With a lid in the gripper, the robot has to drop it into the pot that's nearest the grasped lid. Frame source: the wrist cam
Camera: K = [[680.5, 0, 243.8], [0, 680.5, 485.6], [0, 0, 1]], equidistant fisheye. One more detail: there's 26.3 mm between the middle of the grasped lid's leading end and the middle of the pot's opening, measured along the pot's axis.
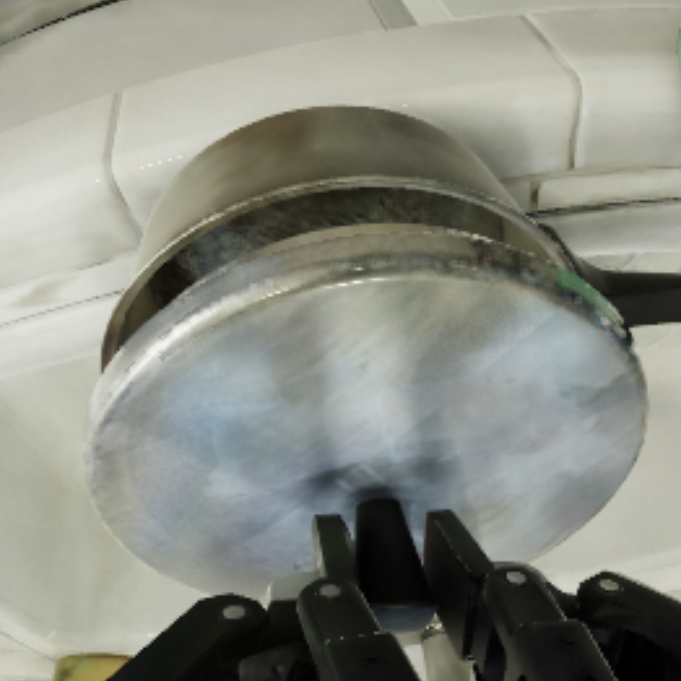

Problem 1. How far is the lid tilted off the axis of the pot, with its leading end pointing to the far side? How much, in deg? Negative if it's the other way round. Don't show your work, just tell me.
5
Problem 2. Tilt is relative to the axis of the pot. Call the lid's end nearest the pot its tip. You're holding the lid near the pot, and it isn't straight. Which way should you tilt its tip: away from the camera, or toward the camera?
toward
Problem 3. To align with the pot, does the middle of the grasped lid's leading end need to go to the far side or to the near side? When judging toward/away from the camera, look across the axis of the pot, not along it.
far side
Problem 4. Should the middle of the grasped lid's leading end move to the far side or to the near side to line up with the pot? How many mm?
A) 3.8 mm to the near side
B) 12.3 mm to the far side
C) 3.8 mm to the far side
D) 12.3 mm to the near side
B
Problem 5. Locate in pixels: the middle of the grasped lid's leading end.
(364, 427)
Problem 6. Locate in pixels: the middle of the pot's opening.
(350, 381)
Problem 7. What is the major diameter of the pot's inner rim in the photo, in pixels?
472
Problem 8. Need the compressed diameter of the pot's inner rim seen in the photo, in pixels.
301
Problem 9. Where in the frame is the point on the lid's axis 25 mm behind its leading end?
(376, 500)
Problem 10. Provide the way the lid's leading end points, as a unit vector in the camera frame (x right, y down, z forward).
[-0.03, -0.83, 0.56]
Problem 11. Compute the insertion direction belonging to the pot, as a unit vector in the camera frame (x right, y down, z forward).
[-0.05, -0.87, 0.48]
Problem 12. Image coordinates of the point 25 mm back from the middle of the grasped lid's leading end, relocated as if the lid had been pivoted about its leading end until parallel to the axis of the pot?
(377, 504)
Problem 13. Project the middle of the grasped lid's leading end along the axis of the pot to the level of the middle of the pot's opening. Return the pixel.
(352, 356)
